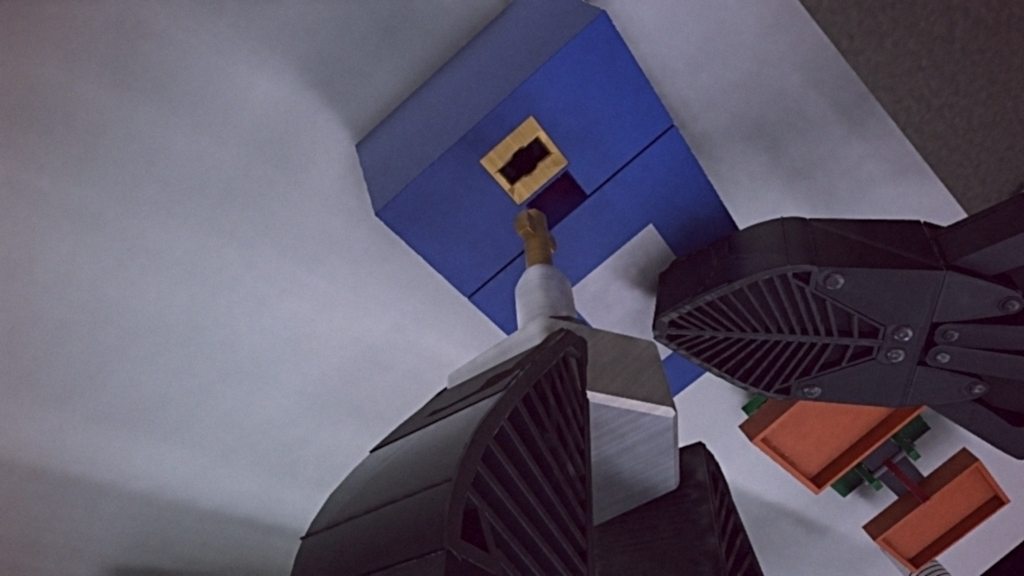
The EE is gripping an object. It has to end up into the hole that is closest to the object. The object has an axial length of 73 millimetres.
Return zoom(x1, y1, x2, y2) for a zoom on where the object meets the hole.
zoom(390, 100, 660, 370)
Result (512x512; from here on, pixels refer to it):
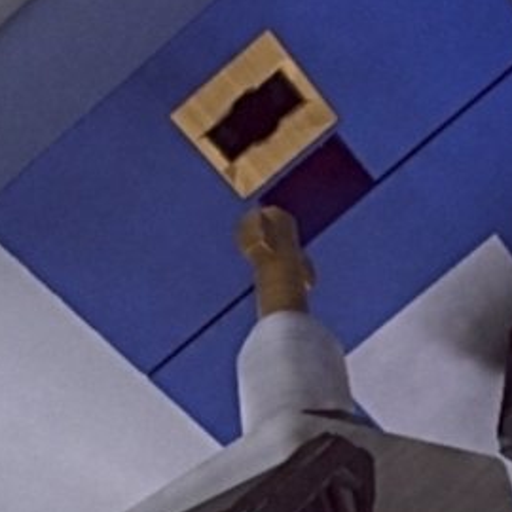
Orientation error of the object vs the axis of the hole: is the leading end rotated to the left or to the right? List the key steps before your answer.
Leading end at (270, 215)
30 mm back along its center line: (291, 369)
If it were straight, that would be at (356, 331)
The difference has a component of 60.8 px to the left
At about 8.64 px/mm, that's 60.8 / 8.64 = 7.0 mm
Its rear end leans asin(7.0 / 30) = 13° that way, so its leading end points to the right
Answer: right
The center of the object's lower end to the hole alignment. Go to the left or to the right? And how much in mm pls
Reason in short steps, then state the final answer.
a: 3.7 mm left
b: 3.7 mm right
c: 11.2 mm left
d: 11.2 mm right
Leading end at (270, 215), hole at (256, 117)
Gap along the axis ≈ 18.0 mm
Pushed straight in, it lands at (230, 160)
Its miss has a component of 25.8 px to the left
Scale that way ≈ 6.89 px/mm
Offset = 25.8 / 6.89 = 3.7 mm
Answer: b
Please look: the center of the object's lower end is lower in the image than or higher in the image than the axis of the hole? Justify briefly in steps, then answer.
Leading end at (270, 215), hole at (256, 117)
Gap along the axis ≈ 18.0 mm
Pushed straight in, it lands at (230, 160)
Its miss has a component of 39.9 px toward the bottom of the picture
Scale that way ≈ 6.7 px/mm
Offset = 39.9 / 6.7 = 6.0 mm
Answer: lower
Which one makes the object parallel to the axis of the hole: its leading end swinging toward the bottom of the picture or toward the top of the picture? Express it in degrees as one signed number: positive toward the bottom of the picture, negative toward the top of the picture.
8
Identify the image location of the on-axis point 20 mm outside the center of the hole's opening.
(304, 175)
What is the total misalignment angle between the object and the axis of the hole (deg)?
16 deg
